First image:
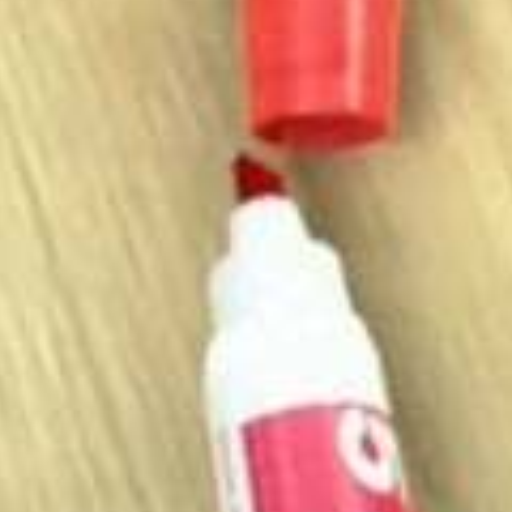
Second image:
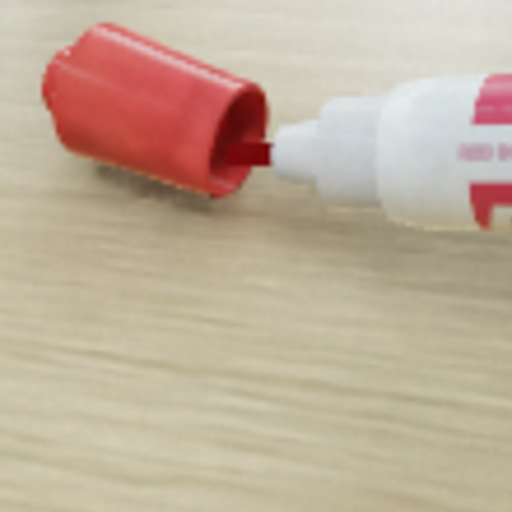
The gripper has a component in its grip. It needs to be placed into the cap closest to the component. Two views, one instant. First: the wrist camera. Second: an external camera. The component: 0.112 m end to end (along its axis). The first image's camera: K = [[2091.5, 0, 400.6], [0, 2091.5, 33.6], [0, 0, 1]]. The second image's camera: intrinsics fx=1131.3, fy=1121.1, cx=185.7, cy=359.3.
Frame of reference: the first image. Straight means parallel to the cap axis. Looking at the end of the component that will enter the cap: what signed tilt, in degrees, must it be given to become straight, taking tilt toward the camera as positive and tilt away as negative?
16°
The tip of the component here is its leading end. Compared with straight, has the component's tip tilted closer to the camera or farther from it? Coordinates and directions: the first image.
Farther from the camera.
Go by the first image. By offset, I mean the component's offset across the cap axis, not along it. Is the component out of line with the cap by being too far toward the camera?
Yes
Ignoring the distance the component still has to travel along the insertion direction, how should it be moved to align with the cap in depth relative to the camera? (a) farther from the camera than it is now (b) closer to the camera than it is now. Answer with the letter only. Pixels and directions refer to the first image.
a
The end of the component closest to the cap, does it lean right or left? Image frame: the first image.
It leans left.
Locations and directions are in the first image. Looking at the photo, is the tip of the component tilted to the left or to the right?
To the left.
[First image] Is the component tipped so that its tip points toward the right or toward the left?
Its tip points toward the left.
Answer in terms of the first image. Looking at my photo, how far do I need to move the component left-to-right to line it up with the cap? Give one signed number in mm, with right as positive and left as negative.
+7.3 mm
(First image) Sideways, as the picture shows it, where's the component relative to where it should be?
Too far left
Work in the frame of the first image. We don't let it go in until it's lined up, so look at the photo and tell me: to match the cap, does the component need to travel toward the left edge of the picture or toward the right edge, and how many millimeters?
Toward the right edge, 7.3 mm
